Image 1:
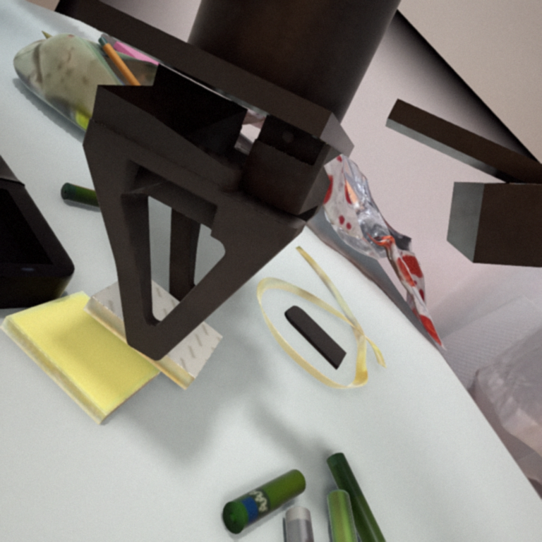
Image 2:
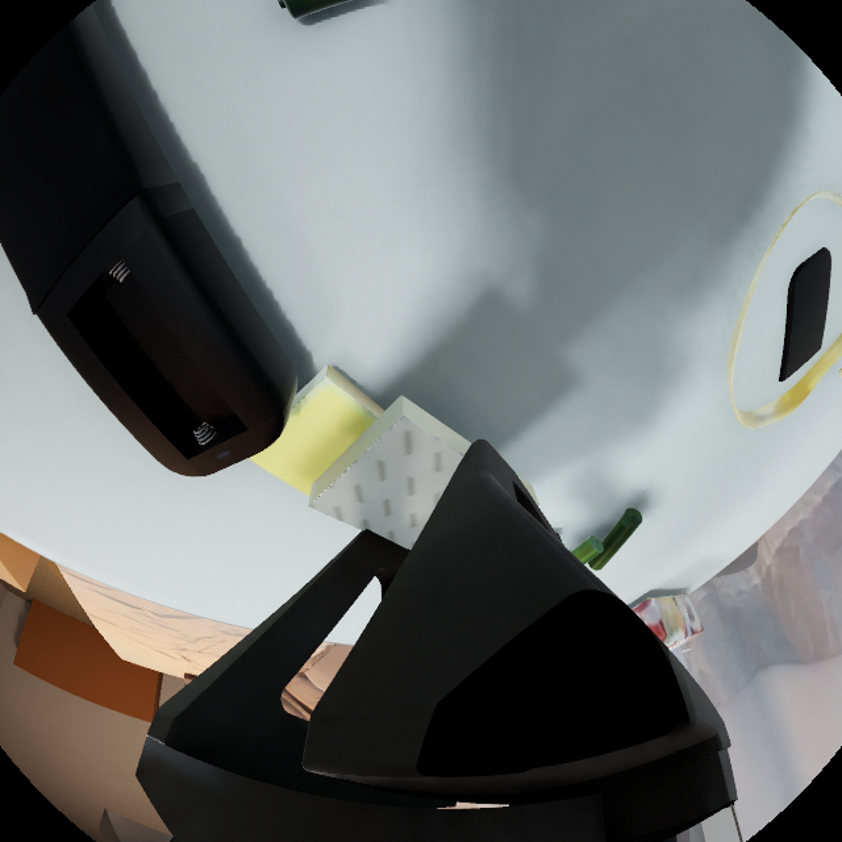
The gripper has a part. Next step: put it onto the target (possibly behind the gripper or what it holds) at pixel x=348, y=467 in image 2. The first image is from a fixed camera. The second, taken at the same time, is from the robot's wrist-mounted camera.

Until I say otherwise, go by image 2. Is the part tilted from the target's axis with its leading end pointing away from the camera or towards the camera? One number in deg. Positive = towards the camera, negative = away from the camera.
0

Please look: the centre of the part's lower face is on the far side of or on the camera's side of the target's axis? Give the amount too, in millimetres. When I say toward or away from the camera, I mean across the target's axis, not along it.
camera's side, 2.5 mm

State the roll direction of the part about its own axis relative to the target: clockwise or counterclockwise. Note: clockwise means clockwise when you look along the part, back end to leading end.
counterclockwise

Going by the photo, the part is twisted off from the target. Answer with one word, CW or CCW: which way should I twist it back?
CW

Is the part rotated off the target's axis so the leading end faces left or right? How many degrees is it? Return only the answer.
right, 1 deg

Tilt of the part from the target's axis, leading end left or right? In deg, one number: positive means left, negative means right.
-1

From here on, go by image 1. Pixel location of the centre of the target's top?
[93, 344]

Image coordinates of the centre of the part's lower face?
[155, 330]

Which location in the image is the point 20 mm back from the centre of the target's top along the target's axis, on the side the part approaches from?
[118, 309]

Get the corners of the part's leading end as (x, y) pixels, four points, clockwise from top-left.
[82, 309], [130, 280], [213, 347], [185, 390]

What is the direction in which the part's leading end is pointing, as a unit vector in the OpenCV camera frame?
[-0.61, 0.72, 0.33]

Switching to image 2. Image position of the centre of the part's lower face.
[427, 486]

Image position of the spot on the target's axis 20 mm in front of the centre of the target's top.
[347, 523]

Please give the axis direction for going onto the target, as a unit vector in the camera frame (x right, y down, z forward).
[-0.12, -0.62, 0.77]

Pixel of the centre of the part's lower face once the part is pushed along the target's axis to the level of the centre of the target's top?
[421, 456]

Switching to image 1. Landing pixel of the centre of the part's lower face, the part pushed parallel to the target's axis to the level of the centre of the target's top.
[141, 348]

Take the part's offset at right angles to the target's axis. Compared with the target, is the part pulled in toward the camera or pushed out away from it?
Pushed out

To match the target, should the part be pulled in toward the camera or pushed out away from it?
Pulled in
